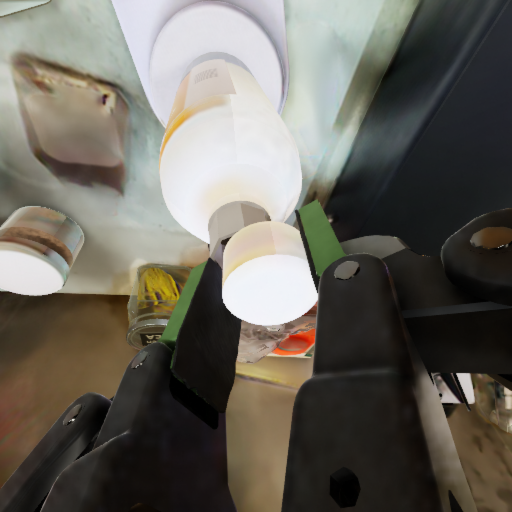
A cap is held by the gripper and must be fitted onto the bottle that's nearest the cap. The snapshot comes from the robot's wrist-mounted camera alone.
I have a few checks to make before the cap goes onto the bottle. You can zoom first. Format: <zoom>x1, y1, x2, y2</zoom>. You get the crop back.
<zoom>170, 170, 340, 340</zoom>
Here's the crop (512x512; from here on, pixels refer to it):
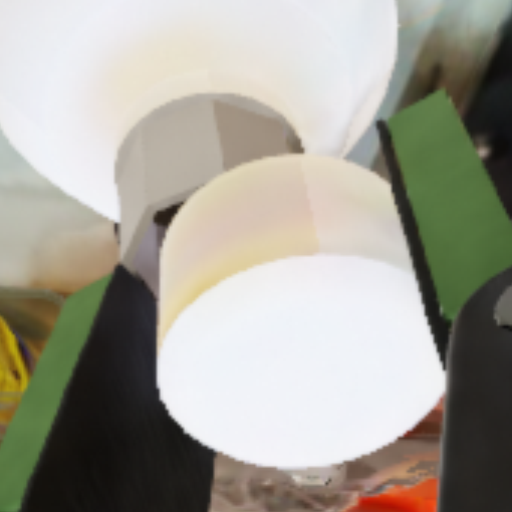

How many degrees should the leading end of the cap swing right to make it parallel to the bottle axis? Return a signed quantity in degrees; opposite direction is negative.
-2

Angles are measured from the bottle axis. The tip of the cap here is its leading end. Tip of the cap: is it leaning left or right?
Right.

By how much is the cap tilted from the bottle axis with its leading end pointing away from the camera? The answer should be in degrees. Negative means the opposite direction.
+6

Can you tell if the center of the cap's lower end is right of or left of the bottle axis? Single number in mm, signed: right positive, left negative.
+8

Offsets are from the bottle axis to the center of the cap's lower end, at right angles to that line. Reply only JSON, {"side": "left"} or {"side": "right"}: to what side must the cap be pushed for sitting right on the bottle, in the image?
{"side": "left"}

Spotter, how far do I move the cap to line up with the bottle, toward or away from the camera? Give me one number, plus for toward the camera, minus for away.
-2 mm

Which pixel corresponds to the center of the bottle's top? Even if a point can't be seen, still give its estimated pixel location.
[223, 257]

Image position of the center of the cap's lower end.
[290, 264]

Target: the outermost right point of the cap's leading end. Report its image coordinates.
[418, 244]

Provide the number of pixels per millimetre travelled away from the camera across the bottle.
5.3

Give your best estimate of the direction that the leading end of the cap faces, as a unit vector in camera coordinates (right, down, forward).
[-0.08, -0.63, 0.77]

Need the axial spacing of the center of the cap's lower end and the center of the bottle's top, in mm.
6 mm

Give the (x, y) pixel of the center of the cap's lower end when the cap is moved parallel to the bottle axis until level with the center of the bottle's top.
[283, 234]

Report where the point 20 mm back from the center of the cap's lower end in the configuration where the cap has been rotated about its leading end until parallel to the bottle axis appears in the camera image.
[319, 393]
